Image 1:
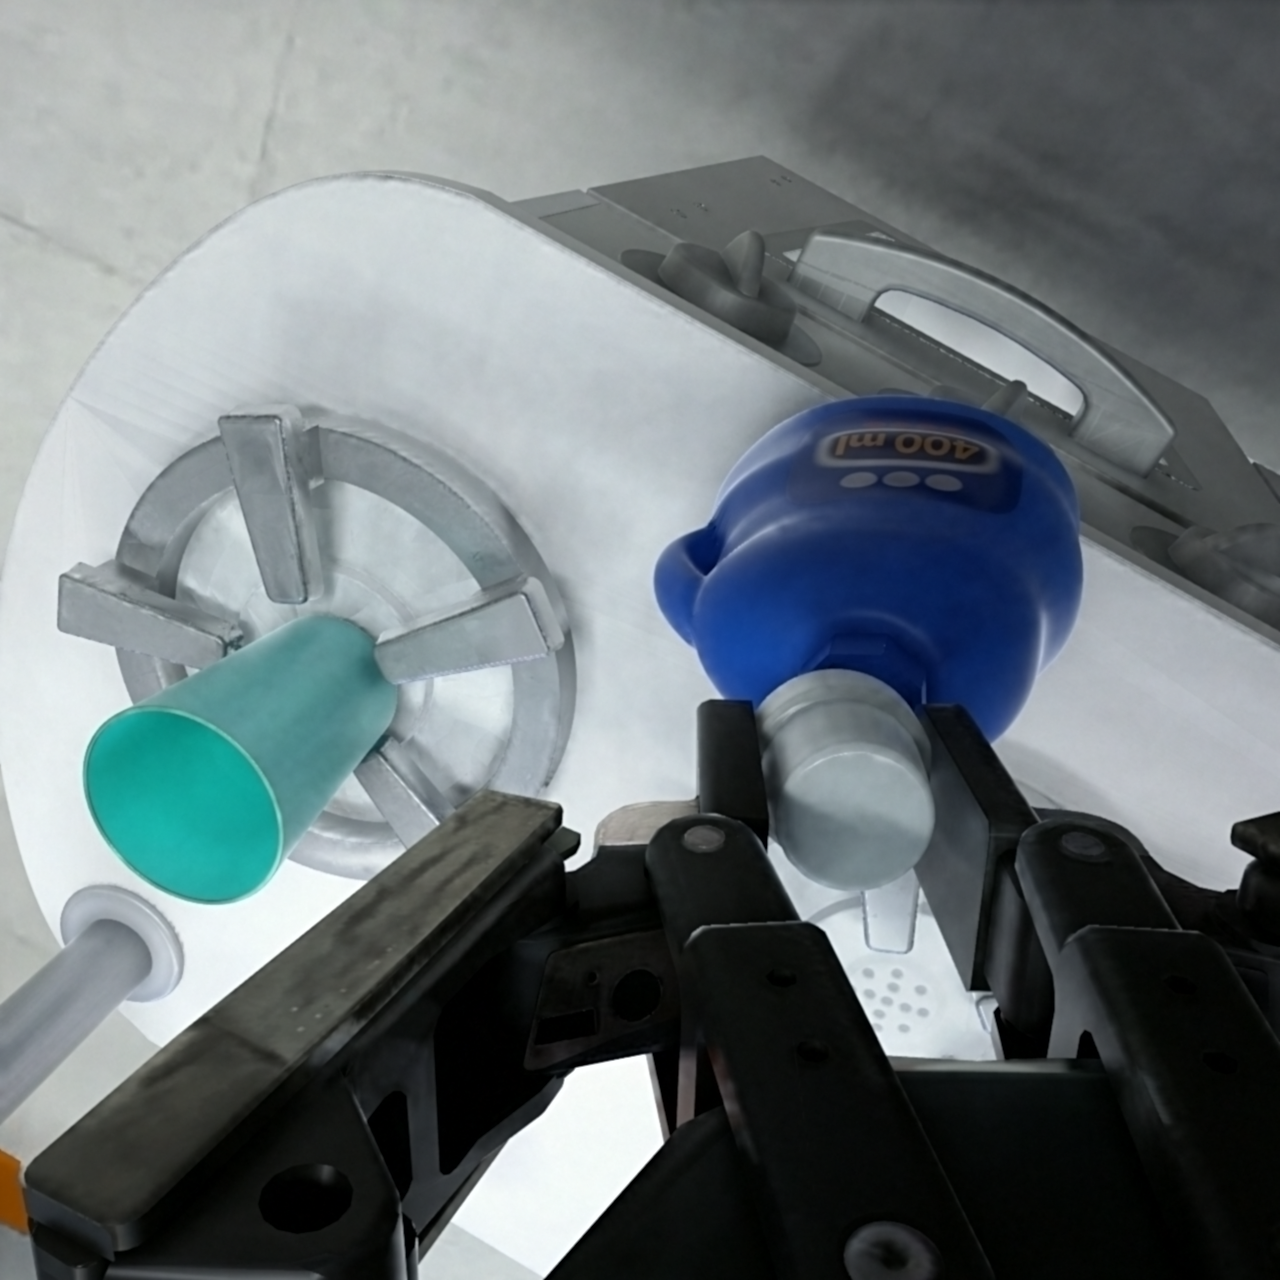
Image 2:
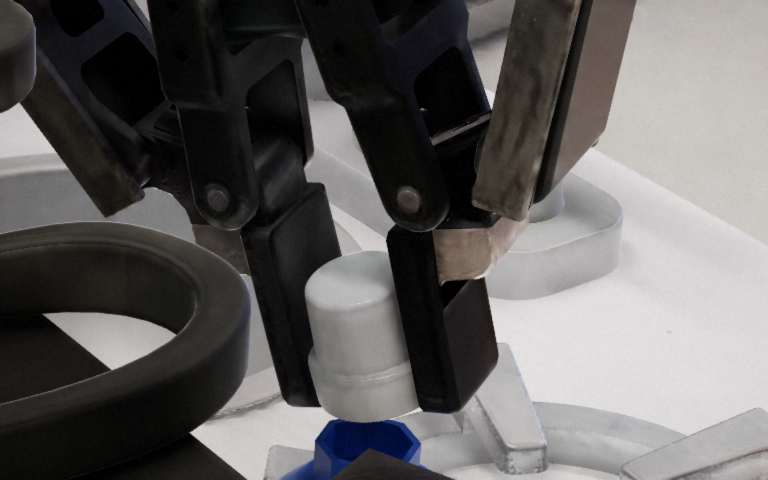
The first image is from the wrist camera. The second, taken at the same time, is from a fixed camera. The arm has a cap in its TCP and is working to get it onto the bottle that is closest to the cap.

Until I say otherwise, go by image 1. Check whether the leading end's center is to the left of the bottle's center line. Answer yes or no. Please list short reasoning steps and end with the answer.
Leading end at [831, 755], bottle at [857, 712]
Gap along the axis ≈ 12.9 mm
Pushed straight on, it lands at [842, 715]
Its miss has a component of 13.9 px left
Scale that way ≈ 6.94 px/mm
Offset = 13.9 / 6.94 = 2.0 mm
Answer: Yes
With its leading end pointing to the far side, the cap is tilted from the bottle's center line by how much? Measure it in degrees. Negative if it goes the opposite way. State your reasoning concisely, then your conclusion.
Leading end at [831, 755]
20 mm back along its center line: [850, 809]
If it were straight, that would be at [811, 830]
The difference has a component of 27.7 px to the near side
At about 6.99 px/mm, that's 27.7 / 6.99 = 4.0 mm
Its tail end leans asin(4.0 / 20) = 12° that way, so its leading end points to the far side
Answer: 12
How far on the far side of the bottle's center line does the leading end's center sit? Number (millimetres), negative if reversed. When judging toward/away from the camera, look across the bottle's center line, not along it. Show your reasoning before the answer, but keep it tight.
Image 1: leading end at [831, 755], bottle at [857, 712]
Image 2: leading end at [383, 383], bottle at [368, 441]
Let g be the gap along the axis, d the offset away from image 1's camera, and s the offset to the right in image 1
s ≈ -2.0 mm
In image 1 it looks 6.6 mm out along the axis: 0.44 g + 0.9 d + 0.01 s = 6.6
In image 2 it looks 10.8 mm out along the axis: 0.85 g + 0.45 d + 0.29 s = 10.8
Solving: g = 12.8 mm, d = 1.1 mm
Answer: 1.1
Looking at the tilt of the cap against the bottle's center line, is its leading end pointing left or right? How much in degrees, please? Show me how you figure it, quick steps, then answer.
Leading end at [831, 755]
20 mm back along its center line: [850, 809]
If it were straight, that would be at [811, 830]
The difference has a component of 32.5 px right
At about 8.29 px/mm, that's 32.5 / 8.29 = 3.9 mm
Its tail end leans asin(3.9 / 20) = 11° that way, so its leading end points left
Answer: Left, 11 degrees
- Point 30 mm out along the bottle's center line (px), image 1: [832, 816]
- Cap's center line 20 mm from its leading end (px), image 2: [360, 294]
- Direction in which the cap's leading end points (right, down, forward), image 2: [0.22, 0.84, 0.50]
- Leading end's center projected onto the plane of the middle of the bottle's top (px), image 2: [379, 442]
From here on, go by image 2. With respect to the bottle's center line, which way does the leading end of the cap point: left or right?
Right
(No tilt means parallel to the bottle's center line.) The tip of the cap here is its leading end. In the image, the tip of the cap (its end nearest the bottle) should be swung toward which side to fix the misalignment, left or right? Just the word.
left
